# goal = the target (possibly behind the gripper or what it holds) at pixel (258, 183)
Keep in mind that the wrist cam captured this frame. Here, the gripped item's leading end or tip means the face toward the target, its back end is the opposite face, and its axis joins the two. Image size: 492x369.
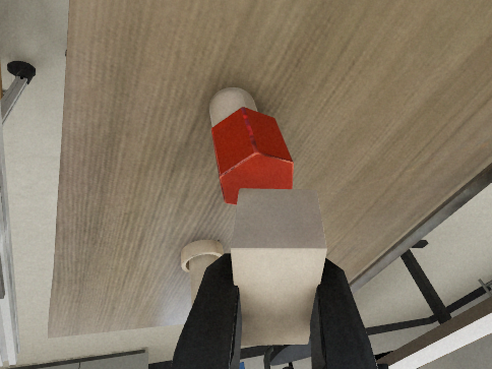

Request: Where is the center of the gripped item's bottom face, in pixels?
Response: [275, 243]

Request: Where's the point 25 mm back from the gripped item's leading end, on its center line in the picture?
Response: [276, 295]

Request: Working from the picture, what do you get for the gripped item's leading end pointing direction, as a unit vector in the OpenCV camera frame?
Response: [-0.05, -0.59, 0.80]

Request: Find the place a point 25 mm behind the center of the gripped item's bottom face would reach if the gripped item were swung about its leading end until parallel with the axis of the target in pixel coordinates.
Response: [291, 299]

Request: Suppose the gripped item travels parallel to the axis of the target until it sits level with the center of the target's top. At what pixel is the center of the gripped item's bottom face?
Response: [257, 180]

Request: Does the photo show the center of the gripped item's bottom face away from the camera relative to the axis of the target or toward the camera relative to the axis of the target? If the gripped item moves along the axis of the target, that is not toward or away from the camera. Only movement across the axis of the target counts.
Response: toward

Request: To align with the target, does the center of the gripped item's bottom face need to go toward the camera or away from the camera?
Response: away

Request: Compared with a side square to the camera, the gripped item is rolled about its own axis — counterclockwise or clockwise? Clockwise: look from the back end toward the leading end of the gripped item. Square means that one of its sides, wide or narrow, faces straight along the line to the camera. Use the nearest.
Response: clockwise

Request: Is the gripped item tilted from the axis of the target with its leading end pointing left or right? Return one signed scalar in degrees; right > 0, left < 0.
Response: 12

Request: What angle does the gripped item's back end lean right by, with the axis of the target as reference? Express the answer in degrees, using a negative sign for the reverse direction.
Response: -12

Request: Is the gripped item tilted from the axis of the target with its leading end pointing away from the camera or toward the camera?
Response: away

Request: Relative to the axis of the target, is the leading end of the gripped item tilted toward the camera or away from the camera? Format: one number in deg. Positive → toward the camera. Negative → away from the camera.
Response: -13

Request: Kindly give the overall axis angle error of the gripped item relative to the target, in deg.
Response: 17 degrees
